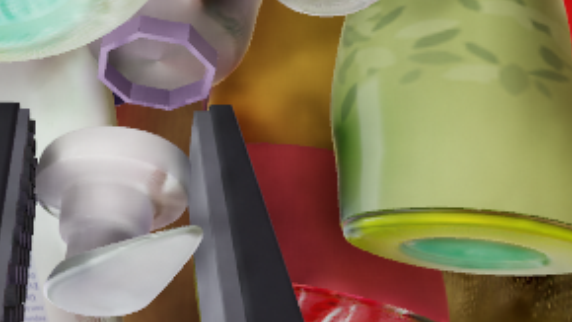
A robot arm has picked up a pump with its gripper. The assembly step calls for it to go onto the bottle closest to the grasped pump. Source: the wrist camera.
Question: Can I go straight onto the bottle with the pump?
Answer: No. Tilt the pump's rear end 5 degrees left, pivoting on its leading end. Move the pump 4.6 mm right and 3.4 mm closer to the camera. Then slide it straight on.

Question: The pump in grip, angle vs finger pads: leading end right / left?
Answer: right

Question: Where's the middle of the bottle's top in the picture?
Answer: (154, 73)

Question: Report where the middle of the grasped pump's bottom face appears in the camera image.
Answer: (116, 167)

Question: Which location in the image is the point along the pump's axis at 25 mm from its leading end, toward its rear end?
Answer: (106, 281)

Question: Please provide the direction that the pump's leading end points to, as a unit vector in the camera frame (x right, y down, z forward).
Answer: [0.07, -0.81, 0.57]

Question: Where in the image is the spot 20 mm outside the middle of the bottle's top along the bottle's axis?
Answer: (142, 151)

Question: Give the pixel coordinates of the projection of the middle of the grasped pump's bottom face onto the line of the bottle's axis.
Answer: (140, 162)

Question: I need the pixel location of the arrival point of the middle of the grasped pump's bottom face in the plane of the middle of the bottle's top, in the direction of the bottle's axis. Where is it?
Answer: (132, 79)
